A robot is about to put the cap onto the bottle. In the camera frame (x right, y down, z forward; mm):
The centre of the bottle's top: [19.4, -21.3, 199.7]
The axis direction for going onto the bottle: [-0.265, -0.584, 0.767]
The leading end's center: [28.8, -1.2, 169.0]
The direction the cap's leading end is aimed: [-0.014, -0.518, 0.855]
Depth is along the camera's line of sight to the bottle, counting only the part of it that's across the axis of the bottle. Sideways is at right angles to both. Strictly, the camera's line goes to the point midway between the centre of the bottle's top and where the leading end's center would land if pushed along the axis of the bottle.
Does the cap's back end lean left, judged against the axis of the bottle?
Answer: yes
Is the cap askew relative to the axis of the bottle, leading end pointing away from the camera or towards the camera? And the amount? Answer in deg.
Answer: away, 13°
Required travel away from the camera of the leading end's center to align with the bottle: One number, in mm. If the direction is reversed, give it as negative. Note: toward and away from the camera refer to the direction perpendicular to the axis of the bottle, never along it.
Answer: 2.5
